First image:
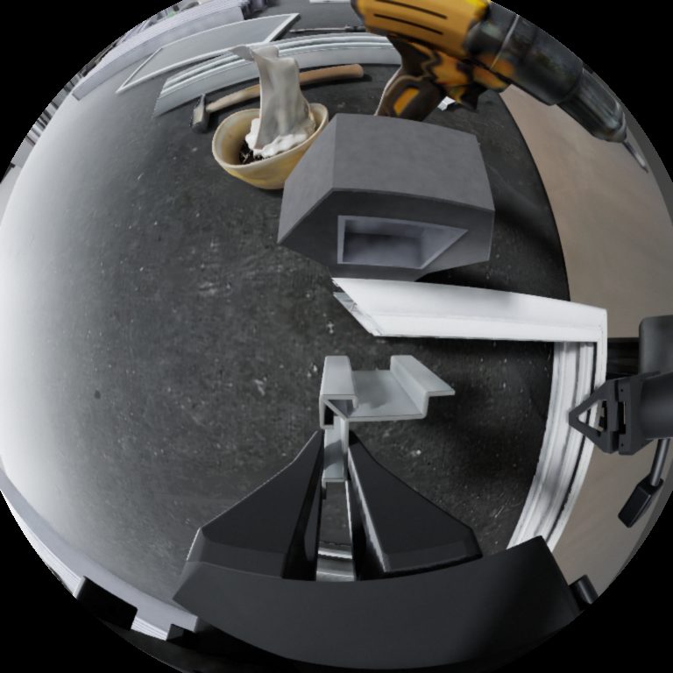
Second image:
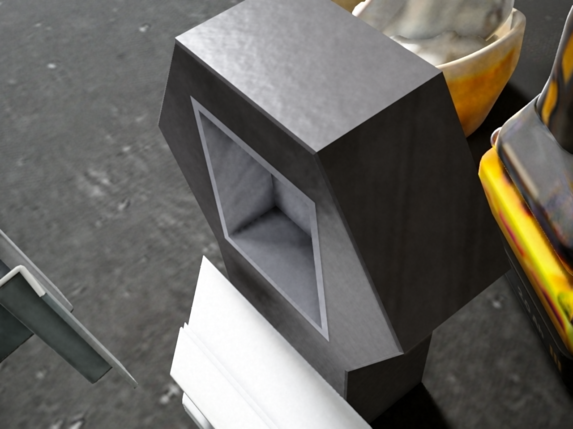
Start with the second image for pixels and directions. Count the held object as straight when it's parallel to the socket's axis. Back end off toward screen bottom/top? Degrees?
Toward screen bottom, 8°
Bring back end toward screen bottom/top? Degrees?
Toward screen top, 8°
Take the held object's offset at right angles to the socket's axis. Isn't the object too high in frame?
Yes
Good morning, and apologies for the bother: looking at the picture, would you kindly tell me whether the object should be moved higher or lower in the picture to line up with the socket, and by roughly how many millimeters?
Lower, by 17 mm
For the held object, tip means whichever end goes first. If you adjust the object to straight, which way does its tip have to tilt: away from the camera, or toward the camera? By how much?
Away from the camera, 6 degrees
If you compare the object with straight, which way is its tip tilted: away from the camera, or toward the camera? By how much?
Toward the camera, 6 degrees
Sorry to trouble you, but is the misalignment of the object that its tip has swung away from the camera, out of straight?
No
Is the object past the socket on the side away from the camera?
No
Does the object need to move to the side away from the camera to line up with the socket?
Yes
